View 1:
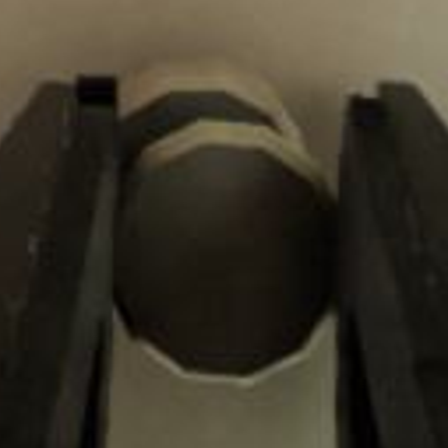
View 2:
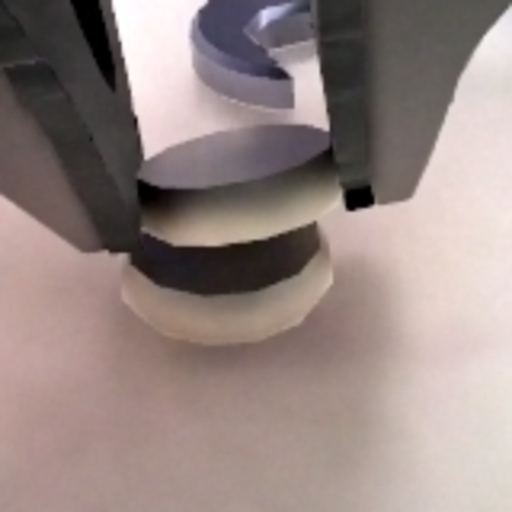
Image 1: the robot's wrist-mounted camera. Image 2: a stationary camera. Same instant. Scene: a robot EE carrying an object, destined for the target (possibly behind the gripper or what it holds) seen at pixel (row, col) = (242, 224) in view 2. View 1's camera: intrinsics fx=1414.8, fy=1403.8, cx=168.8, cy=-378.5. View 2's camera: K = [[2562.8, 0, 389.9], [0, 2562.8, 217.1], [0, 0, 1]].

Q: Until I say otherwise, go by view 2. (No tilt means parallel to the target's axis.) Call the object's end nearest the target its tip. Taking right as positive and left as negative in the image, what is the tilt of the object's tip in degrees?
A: 7°

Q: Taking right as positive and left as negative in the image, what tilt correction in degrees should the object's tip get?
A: -7°

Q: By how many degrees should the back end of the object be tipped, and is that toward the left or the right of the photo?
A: 7°, toward the right.

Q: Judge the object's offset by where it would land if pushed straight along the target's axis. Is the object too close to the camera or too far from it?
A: Too close

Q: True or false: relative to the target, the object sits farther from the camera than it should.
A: False

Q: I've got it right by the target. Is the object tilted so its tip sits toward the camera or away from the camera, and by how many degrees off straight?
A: Tip toward the camera, 14°

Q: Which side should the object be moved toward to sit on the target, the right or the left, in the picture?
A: left
